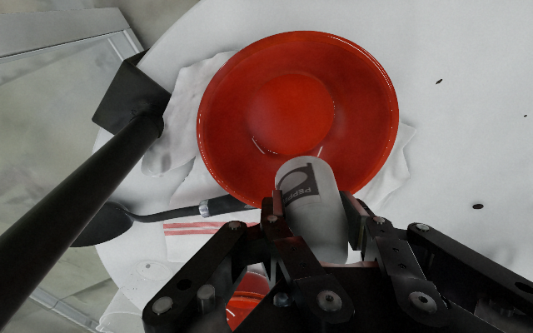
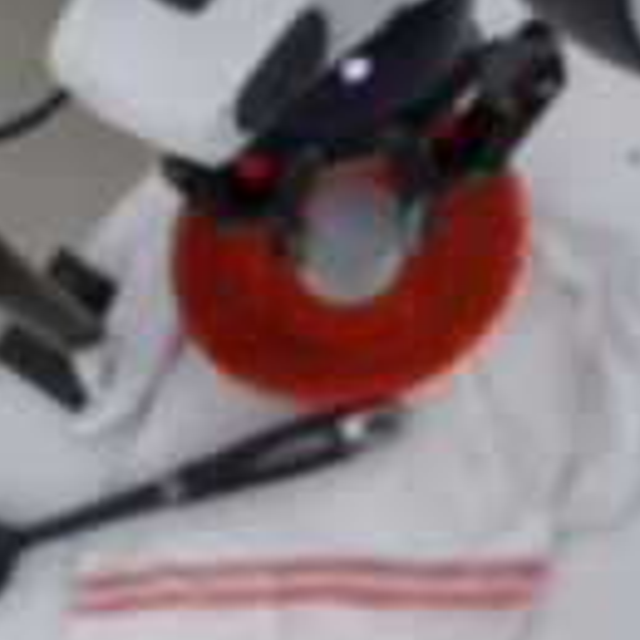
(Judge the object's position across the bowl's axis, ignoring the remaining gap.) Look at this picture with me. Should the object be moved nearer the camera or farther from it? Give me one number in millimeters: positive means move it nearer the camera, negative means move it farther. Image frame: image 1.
+16.2 mm
